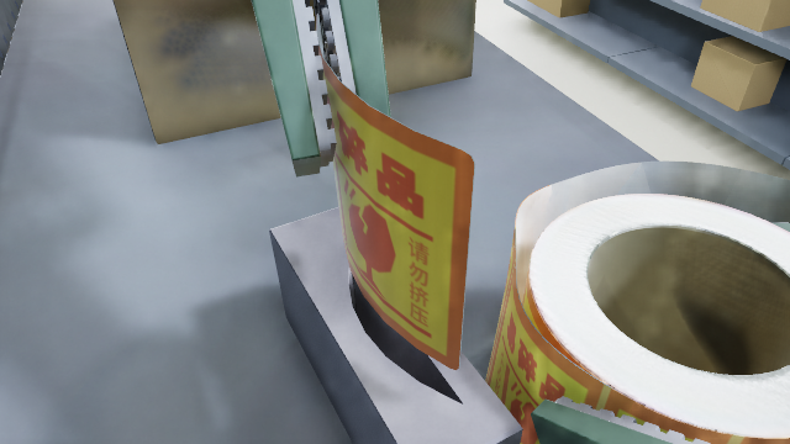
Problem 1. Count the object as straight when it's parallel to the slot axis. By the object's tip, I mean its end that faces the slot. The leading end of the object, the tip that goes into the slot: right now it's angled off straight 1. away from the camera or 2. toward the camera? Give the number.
1

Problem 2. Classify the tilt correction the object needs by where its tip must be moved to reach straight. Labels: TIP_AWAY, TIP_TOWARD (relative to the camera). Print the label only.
TIP_TOWARD
